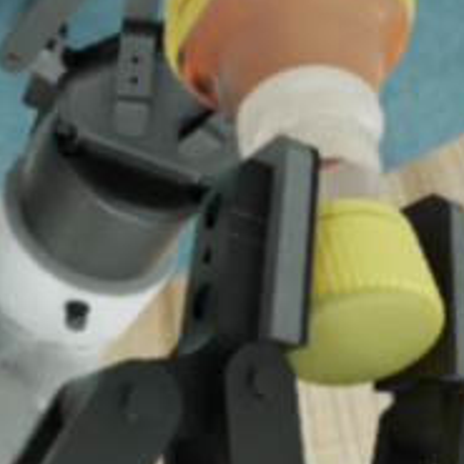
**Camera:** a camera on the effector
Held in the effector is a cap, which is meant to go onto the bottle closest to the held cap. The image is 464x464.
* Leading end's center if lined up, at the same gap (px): (336, 256)
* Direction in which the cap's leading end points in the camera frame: [-0.22, -0.56, 0.80]
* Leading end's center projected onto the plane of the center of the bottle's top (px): (323, 193)
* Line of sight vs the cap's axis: 49°
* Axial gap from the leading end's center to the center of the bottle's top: 16.4 mm
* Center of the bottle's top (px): (323, 194)

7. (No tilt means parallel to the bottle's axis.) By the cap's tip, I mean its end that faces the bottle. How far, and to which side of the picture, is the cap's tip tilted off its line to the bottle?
4° to the left

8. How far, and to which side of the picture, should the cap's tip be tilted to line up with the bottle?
4° to the right
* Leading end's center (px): (336, 255)
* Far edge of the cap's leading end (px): (346, 302)

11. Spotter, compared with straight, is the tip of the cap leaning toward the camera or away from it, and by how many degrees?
Away from the camera, 4°

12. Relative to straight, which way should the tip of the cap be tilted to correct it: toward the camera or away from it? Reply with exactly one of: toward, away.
toward
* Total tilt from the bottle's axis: 5°
